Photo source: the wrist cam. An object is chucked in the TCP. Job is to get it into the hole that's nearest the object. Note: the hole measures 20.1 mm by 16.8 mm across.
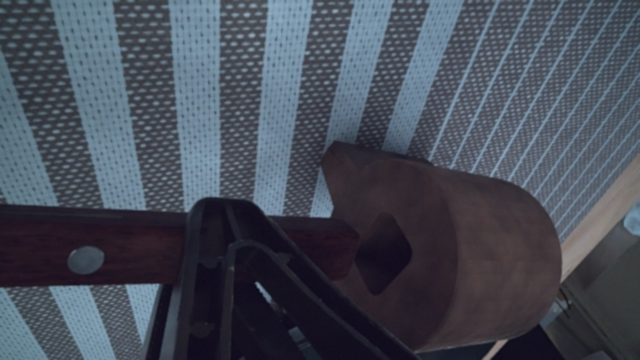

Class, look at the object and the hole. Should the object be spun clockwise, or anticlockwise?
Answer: clockwise
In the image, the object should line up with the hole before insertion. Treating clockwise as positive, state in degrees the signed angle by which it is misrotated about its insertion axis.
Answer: -21°
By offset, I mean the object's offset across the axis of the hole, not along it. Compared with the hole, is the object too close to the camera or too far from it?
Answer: Too far
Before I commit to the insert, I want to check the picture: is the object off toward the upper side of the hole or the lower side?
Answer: It's off toward the upper side in the picture.
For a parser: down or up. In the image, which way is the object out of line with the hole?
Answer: up
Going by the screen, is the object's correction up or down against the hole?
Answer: The correction is down on the screen.
